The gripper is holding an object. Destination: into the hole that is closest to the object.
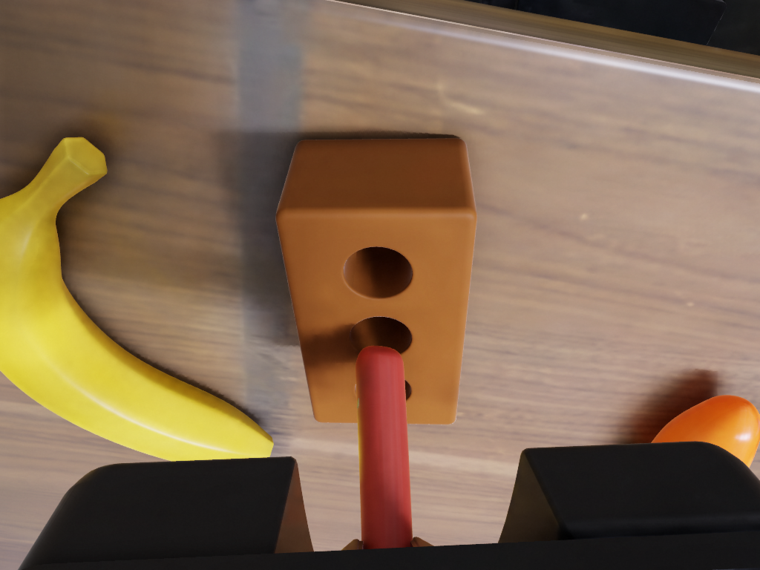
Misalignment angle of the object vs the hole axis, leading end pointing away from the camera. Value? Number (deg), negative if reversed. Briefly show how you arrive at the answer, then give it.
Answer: If it were straight, the object would be seen about 49° from end-on
It's seen about 64° from end-on
Its tail end leans 64 - 49 = 15° farther from the camera, so its leading end points closer to the camera
Answer: -15
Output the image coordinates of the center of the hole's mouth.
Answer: (380, 338)
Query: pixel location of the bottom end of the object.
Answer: (378, 349)
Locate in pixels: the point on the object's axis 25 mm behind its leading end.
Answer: (375, 426)
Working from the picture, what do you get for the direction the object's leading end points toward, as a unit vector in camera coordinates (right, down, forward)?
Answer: [0.03, -0.84, 0.54]
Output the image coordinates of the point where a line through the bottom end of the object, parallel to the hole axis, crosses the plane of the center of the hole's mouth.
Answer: (379, 338)
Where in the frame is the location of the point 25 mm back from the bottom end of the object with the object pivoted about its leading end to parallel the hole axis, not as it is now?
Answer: (375, 416)
